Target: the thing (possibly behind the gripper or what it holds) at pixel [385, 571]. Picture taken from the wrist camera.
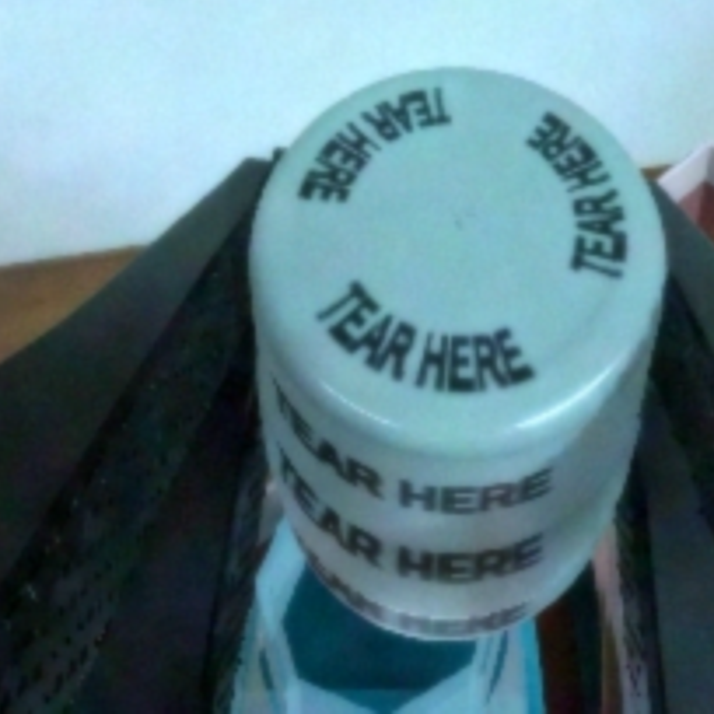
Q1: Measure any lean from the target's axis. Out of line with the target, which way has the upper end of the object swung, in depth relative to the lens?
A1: Toward the lens
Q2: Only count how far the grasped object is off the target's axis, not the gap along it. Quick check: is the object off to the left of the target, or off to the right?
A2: It's off to the right.
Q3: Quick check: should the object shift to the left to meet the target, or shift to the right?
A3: It should shift to the left.
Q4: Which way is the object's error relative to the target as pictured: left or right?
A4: Right
